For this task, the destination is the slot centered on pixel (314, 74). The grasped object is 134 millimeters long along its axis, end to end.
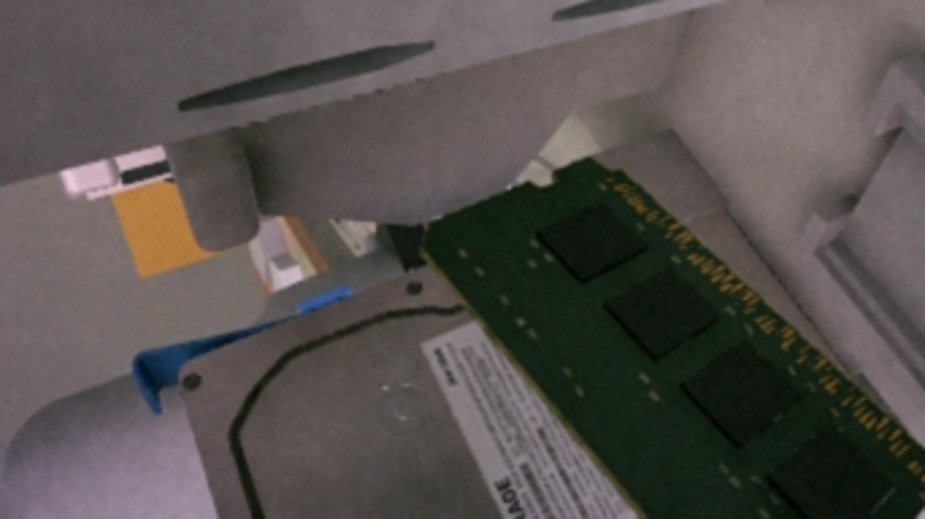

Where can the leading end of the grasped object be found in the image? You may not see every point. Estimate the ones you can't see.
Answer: (510, 190)
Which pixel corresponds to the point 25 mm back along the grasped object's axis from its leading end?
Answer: (636, 321)
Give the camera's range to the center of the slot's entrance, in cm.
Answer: 12.1 cm
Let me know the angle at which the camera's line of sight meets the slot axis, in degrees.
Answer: 45°
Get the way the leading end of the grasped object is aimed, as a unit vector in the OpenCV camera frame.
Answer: [-0.66, -0.58, 0.48]
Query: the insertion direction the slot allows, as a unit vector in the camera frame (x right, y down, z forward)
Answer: [-0.51, -0.68, 0.52]
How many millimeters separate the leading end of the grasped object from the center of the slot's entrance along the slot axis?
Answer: 23.0 mm
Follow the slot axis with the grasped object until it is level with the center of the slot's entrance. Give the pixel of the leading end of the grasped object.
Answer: (440, 76)
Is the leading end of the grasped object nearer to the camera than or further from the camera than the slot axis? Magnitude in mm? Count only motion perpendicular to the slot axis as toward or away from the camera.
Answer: further, 11.6 mm
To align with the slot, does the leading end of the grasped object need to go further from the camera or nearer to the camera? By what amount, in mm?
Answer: nearer, 11.6 mm
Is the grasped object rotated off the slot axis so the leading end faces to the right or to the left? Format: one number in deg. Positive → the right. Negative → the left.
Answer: -10
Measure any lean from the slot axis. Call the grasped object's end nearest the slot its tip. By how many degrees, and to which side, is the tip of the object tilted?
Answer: 10° to the left
